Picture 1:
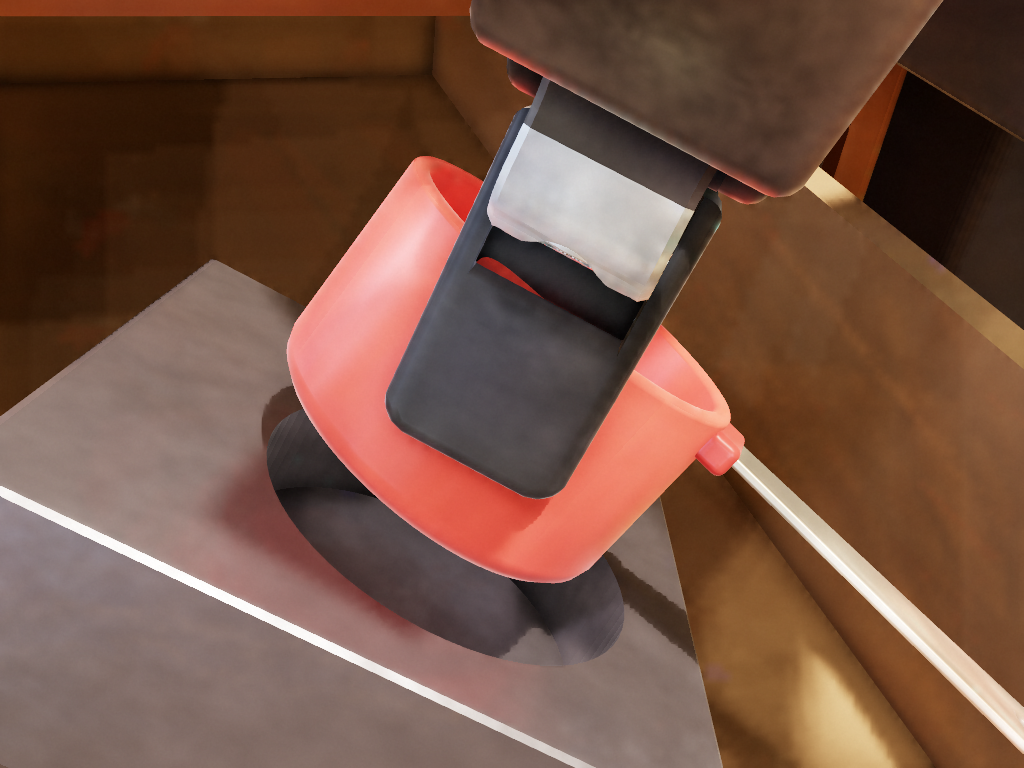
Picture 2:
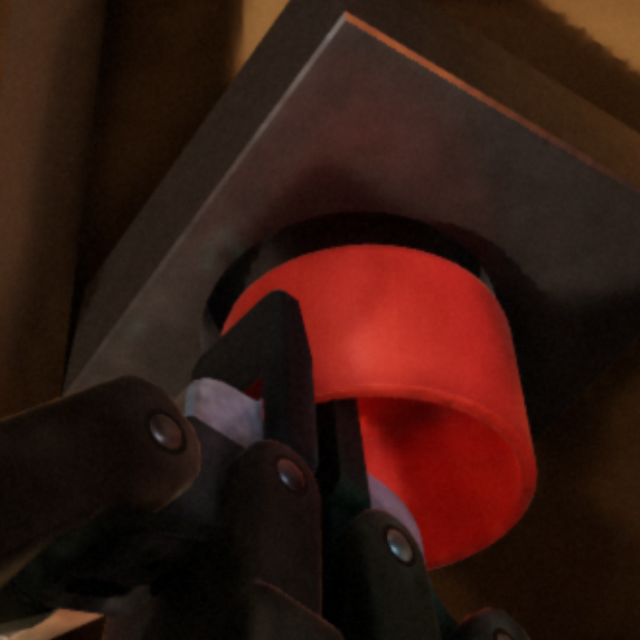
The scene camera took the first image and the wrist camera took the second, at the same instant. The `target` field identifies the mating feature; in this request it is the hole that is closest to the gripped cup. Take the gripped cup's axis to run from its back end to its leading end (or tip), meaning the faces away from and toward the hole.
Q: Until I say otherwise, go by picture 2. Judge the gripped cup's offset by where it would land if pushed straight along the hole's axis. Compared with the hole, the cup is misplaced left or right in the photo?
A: Right

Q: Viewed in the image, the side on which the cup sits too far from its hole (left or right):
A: Right
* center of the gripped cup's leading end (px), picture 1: (435, 454)
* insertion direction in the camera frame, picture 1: [-0.48, 0.82, 0.32]
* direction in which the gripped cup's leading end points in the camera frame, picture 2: [-0.03, -0.59, 0.81]
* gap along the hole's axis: 9 mm
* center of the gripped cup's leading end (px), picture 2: (365, 335)

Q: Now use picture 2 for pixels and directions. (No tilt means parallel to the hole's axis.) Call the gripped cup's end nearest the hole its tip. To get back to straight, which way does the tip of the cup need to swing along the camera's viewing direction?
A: Away from the camera

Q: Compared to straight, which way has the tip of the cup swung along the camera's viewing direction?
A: Toward the camera
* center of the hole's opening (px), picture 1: (453, 519)
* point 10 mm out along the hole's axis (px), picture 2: (355, 371)
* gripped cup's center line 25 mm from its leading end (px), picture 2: (369, 459)

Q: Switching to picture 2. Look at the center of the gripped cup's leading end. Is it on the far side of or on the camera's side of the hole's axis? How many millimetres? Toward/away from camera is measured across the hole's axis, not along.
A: camera's side, 7 mm

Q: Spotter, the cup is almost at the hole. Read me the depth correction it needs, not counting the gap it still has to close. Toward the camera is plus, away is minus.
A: -7 mm
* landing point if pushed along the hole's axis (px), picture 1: (405, 506)
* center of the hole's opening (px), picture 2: (351, 334)
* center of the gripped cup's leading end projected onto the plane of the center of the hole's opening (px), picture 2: (360, 302)
